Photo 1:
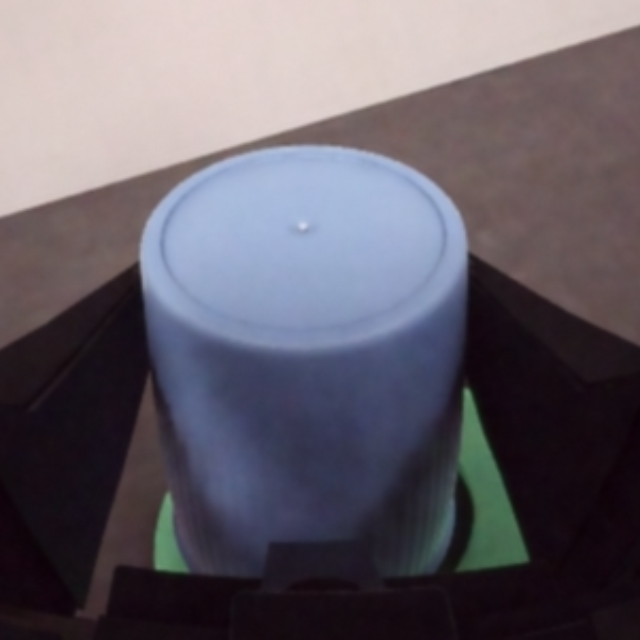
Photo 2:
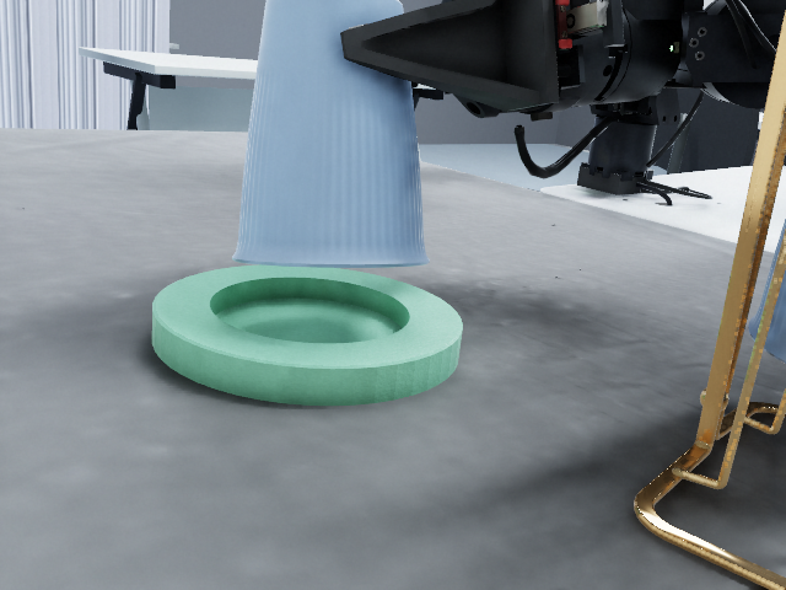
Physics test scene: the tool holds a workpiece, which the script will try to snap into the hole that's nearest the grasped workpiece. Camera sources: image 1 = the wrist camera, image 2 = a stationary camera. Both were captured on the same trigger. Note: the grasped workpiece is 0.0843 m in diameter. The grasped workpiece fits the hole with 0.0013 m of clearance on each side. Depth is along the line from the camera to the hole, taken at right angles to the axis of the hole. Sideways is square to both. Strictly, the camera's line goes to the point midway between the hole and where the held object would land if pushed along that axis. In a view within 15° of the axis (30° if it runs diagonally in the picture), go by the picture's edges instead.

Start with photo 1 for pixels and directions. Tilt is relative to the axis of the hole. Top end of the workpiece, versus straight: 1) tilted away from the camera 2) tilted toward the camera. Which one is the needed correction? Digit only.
1

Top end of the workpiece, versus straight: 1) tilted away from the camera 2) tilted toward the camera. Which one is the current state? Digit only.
2

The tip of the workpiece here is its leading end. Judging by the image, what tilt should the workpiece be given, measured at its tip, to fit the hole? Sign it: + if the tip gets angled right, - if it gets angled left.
11°

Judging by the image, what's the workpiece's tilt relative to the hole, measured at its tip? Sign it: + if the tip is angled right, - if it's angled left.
-11°

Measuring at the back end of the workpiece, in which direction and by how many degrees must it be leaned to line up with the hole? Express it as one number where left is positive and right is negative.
+11°

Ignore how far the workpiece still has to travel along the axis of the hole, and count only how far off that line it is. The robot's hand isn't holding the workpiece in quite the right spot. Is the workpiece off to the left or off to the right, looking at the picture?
It's off to the left.

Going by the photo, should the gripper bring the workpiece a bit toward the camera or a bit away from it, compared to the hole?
A bit away from the camera, 4.2 mm.

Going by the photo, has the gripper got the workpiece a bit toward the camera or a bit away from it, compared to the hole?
A bit toward the camera, 4.2 mm.

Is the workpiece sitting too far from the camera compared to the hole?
No
